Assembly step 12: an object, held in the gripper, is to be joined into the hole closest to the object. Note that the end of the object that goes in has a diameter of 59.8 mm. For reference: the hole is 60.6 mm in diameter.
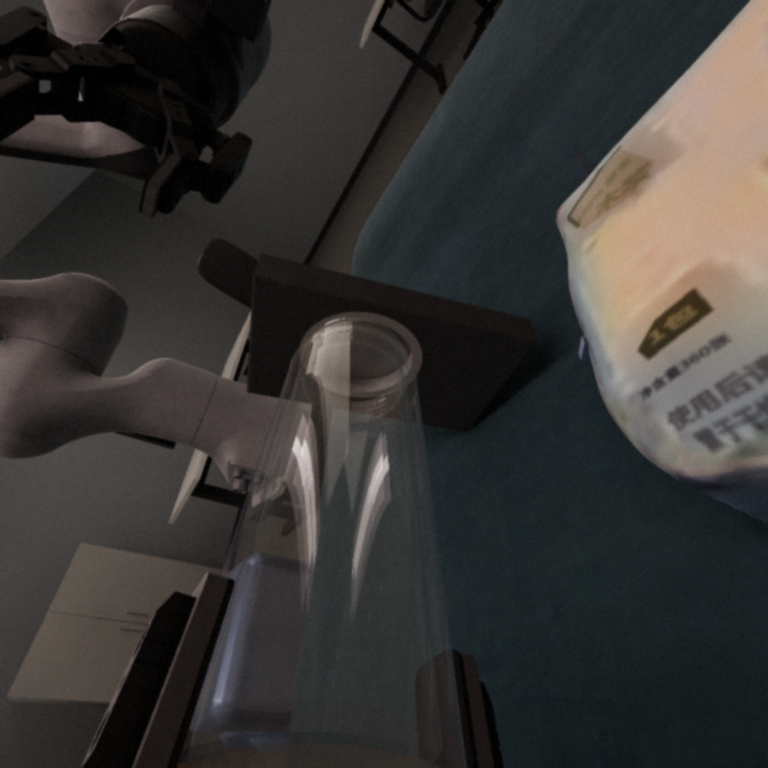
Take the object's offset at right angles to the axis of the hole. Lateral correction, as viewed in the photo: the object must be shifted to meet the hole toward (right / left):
Right

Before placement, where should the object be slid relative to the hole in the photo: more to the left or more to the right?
It should be slid more to the right.

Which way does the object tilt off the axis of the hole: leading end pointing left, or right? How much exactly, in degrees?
0 degrees

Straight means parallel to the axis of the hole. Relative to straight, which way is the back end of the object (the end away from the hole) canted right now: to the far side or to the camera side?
Camera side

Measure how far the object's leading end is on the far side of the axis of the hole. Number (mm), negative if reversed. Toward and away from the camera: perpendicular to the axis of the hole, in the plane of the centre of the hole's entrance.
-6

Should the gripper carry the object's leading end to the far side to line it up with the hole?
yes

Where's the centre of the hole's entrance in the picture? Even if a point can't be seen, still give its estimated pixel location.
(361, 359)

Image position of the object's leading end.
(354, 363)

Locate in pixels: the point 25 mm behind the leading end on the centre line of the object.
(352, 387)

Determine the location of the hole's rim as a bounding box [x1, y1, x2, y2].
[309, 320, 412, 391]

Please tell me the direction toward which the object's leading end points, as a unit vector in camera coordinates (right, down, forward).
[-0.01, -0.56, 0.83]

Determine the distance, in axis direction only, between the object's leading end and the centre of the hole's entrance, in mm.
9

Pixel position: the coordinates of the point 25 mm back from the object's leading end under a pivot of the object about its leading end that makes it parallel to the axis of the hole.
(351, 397)

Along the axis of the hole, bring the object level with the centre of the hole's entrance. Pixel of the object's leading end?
(355, 351)
